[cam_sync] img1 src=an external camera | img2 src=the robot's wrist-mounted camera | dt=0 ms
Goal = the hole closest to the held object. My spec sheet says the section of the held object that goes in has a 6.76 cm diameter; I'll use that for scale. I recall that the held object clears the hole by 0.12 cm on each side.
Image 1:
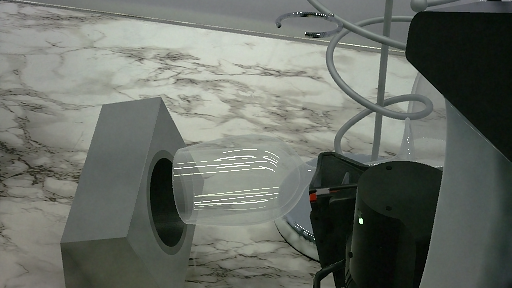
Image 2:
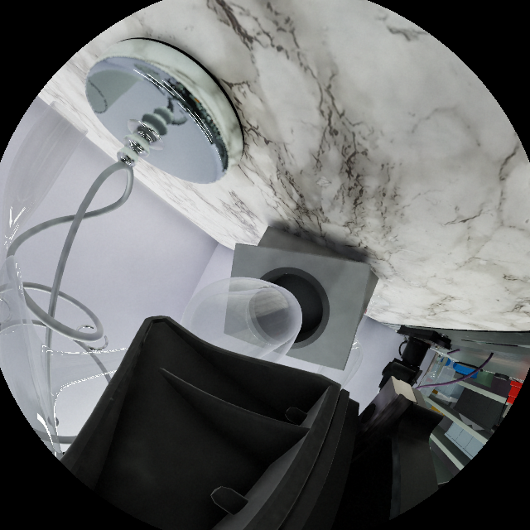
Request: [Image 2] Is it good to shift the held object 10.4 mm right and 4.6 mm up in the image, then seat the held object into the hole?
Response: No. Swing the held object's rear end 3° right and 5° down in the image, pivoting on its leading end. Then make that move, and slide it straight in.
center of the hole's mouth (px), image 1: [168, 202]
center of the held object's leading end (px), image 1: [183, 186]
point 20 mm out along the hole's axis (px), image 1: [191, 199]
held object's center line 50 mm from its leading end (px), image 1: [245, 180]
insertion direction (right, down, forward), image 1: [-0.95, 0.11, 0.29]
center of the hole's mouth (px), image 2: [286, 309]
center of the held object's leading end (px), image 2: [271, 316]
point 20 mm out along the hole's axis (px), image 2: [280, 314]
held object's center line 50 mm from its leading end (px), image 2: [242, 326]
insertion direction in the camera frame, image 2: [0.40, 0.01, 0.92]
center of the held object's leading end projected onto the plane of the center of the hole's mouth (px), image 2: [276, 313]
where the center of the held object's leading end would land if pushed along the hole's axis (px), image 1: [167, 187]
